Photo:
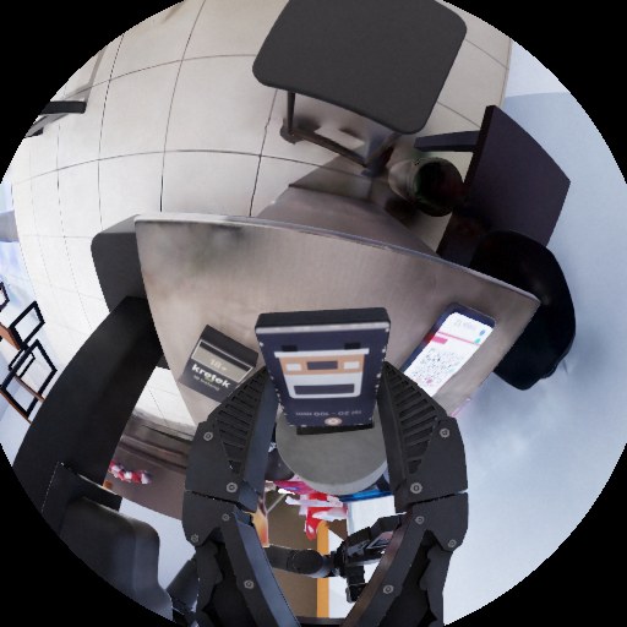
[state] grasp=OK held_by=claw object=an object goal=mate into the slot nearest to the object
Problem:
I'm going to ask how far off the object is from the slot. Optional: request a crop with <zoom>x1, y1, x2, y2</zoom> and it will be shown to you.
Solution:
<zoom>210, 260, 430, 480</zoom>
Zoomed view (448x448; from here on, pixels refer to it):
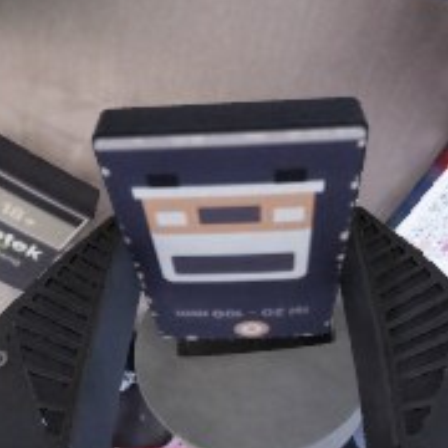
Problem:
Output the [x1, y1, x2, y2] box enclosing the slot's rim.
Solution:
[176, 316, 336, 357]
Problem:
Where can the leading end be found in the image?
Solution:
(244, 328)
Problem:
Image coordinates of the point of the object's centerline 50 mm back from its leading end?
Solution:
(238, 246)
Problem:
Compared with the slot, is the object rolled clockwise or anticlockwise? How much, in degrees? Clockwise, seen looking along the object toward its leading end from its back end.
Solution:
Clockwise, 1°
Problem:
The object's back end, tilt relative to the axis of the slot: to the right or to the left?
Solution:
Right
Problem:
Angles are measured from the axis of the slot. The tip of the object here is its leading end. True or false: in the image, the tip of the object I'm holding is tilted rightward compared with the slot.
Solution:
False
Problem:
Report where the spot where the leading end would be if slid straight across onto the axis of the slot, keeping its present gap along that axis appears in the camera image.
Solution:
(250, 320)
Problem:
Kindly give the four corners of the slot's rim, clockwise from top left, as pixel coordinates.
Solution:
(178, 331), (332, 316), (336, 342), (176, 357)
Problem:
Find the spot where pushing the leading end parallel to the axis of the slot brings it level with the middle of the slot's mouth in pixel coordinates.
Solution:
(249, 346)
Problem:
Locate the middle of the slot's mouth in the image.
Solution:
(255, 338)
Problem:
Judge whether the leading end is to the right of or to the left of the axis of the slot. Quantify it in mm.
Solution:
Left, 2.8 mm
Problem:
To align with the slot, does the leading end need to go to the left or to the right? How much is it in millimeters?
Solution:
Right, 2.8 mm
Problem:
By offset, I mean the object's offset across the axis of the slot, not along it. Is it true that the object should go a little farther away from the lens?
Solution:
Yes
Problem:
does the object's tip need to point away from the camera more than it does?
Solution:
no
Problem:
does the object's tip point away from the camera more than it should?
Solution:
yes
